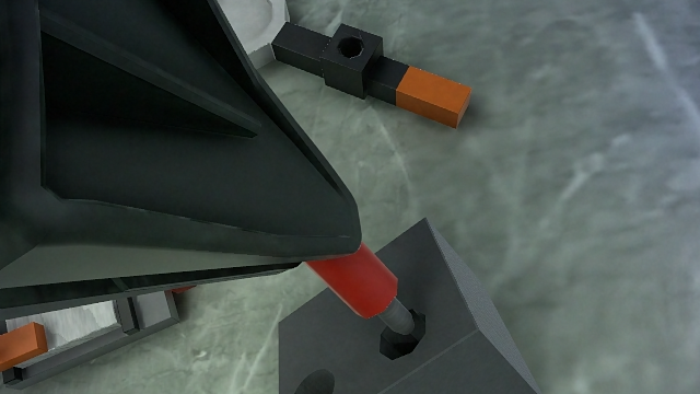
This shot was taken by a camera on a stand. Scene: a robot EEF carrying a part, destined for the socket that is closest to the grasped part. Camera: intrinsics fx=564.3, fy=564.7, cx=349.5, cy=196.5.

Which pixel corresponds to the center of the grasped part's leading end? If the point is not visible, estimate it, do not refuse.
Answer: (408, 329)
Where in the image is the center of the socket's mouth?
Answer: (402, 333)
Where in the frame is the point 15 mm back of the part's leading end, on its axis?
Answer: (372, 291)
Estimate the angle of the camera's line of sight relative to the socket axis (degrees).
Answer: 52
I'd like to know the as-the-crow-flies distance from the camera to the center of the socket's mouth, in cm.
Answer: 14.7 cm
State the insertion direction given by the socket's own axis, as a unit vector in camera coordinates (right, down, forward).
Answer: [0.61, 0.67, 0.42]
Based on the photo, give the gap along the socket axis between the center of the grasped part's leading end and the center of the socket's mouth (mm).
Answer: 2
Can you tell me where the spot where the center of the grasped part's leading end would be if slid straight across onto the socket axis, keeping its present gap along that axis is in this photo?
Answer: (397, 329)
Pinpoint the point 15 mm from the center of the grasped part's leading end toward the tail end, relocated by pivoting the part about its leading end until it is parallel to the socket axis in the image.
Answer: (372, 292)
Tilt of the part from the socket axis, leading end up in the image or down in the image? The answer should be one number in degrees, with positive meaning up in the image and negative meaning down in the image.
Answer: 0
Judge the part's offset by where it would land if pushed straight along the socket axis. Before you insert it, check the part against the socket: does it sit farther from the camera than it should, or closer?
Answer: Closer
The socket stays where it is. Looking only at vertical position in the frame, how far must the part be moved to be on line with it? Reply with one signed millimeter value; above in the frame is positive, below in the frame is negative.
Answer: -2 mm
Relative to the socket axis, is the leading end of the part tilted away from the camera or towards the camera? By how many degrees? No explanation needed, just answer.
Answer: 1° towards
